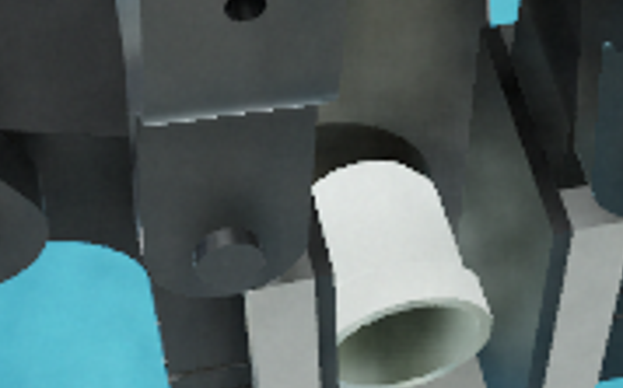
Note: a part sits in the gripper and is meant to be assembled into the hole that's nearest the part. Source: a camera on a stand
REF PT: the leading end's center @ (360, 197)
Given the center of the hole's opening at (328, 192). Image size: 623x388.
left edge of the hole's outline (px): (223, 209)
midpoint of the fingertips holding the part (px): (402, 346)
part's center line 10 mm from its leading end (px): (385, 285)
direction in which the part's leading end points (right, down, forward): [-0.25, -0.83, 0.49]
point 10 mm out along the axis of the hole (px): (340, 273)
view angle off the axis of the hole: 51°
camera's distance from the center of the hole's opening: 18.5 cm
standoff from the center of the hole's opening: 4.0 mm
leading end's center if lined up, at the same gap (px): (333, 224)
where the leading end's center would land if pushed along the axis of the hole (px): (355, 165)
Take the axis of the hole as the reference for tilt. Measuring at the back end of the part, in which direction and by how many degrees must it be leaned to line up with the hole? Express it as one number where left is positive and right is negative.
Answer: +6°
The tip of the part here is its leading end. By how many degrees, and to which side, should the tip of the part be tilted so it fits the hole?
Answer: 6° to the right
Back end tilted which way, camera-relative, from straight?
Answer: Away from the camera.
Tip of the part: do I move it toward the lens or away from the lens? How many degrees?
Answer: Away from the lens, 7°
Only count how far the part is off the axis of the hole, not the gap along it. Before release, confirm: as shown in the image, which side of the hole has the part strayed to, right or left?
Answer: Right
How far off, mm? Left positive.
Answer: -3.0 mm
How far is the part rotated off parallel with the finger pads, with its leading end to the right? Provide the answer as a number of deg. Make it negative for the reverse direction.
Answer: -1
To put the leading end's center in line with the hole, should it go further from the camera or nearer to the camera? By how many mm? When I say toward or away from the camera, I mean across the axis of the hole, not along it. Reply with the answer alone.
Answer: 3.6 mm further
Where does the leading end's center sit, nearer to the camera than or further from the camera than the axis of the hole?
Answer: nearer
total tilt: 9°
